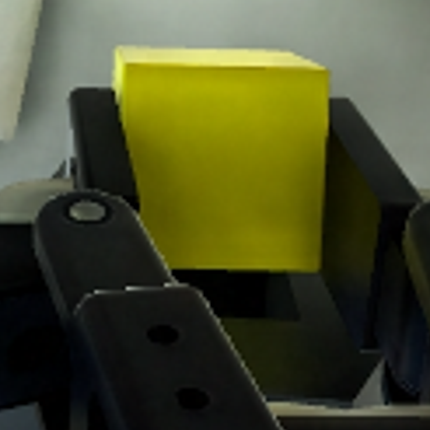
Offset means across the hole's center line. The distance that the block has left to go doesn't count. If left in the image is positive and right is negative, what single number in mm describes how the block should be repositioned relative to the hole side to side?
+3.2 mm
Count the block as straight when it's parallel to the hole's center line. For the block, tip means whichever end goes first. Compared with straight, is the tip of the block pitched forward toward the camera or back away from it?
The tip is pitched forward toward the camera.
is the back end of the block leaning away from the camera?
yes
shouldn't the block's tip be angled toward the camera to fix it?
no
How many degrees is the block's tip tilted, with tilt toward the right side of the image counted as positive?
3°
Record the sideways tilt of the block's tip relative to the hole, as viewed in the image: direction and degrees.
Right, 3°
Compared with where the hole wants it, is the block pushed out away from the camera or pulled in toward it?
Pulled in
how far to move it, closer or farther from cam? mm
farther, 6.1 mm
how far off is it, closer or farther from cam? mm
closer, 6.1 mm
